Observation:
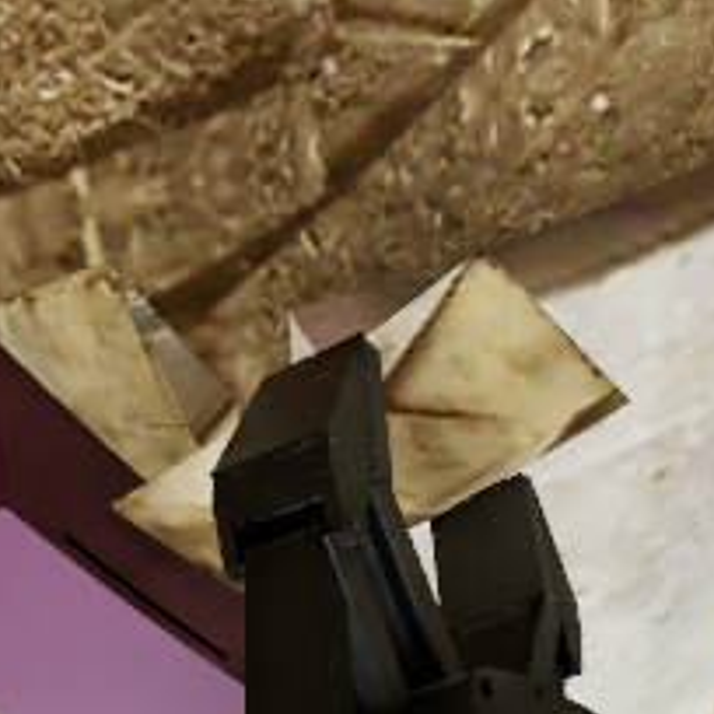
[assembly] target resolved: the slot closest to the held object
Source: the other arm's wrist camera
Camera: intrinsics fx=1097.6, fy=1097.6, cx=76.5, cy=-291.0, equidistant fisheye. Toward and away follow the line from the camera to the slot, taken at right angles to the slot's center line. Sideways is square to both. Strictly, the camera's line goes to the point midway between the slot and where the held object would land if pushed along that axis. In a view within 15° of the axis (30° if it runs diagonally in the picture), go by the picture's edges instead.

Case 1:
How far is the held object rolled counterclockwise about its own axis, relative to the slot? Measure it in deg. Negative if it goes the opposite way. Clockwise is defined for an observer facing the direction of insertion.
2
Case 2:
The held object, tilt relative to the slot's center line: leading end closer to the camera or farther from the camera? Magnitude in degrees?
farther, 11 degrees
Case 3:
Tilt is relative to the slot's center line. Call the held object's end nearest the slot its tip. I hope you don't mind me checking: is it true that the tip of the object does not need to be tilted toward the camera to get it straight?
No
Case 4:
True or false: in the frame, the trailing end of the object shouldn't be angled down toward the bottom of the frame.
True
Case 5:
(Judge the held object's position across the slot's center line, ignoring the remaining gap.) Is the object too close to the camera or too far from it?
Too far
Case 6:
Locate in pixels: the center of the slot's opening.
(152, 604)
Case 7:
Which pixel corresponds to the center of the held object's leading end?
(187, 556)
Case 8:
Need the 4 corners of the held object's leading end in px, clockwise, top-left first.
(111, 504), (254, 594), (255, 600), (111, 511)
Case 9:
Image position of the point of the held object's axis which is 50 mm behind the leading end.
(357, 467)
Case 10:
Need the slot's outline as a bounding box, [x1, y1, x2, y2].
[61, 529, 231, 664]
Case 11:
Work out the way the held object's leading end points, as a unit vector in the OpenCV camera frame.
[-0.77, 0.63, 0.10]
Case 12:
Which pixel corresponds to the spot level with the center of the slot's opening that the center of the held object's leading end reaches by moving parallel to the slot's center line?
(175, 563)
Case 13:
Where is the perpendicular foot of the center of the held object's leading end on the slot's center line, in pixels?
(165, 596)
